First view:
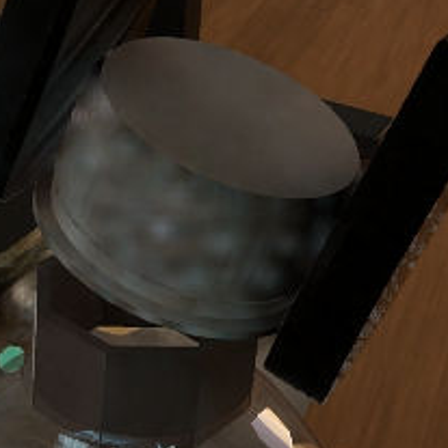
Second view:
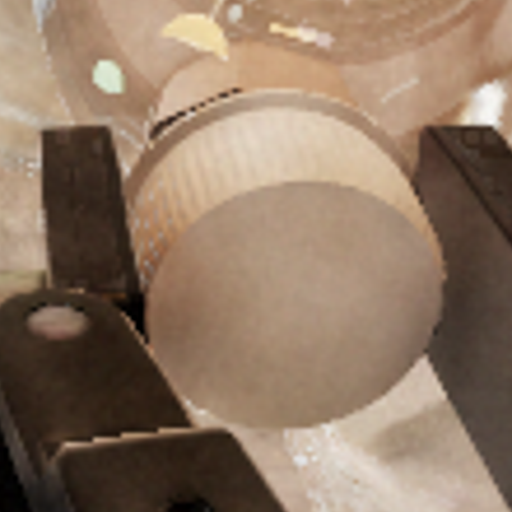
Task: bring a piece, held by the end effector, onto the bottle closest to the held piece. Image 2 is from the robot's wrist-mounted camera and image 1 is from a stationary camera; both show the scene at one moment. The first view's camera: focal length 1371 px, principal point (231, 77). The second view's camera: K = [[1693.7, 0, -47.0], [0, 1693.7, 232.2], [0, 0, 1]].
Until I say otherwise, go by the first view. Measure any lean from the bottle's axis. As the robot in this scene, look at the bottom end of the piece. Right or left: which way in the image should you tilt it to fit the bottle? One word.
right

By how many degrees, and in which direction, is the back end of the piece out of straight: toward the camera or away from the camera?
4°, toward the camera

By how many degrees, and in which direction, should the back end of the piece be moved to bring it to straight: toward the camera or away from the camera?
4°, away from the camera

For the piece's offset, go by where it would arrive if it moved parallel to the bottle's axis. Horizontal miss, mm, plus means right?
2.6 mm

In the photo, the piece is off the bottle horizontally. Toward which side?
The right side

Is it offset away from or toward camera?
Toward

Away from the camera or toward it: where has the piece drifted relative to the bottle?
Toward it
